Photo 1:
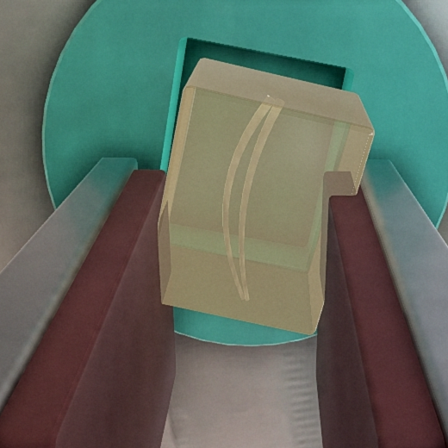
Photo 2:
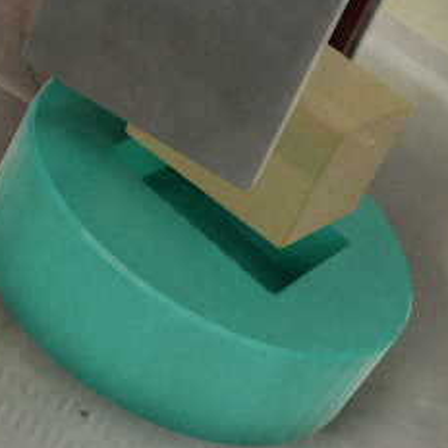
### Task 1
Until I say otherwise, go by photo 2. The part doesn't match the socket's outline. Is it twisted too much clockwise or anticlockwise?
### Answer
clockwise
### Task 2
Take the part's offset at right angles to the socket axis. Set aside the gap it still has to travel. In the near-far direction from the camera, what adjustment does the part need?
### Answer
Move it farther from the camera.
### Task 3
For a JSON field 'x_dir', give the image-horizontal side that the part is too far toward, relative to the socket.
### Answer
left
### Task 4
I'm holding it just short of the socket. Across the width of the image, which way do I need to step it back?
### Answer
To the right.
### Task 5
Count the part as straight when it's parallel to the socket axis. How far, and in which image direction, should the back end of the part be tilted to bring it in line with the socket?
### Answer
5.6° to the right
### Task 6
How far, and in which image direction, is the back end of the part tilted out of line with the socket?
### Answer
5.6° to the left
